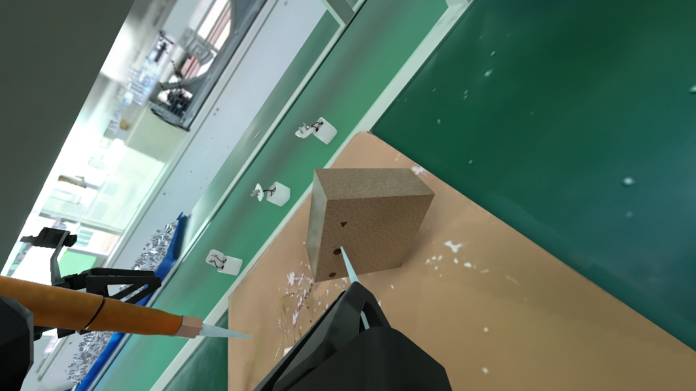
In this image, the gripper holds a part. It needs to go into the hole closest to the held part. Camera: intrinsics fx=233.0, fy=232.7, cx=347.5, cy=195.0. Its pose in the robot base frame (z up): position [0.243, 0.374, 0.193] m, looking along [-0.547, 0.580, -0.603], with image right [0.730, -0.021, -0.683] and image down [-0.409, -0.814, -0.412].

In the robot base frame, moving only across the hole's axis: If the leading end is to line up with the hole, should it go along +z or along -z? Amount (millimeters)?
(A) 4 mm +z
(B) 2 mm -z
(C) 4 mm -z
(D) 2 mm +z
C
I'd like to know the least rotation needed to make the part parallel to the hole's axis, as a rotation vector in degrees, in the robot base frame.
[0, 0, 0]
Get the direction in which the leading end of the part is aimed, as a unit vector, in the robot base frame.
[-0.40, 0.92, 0.00]
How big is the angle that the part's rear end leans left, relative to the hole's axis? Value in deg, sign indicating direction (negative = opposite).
0
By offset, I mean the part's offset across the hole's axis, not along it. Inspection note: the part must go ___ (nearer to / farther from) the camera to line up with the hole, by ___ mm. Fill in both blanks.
Farther from, 7 mm
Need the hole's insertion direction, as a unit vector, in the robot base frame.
[-0.40, 0.92, 0.00]
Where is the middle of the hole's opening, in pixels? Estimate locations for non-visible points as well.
(337, 251)
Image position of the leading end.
(341, 247)
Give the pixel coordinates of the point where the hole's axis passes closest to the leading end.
(338, 254)
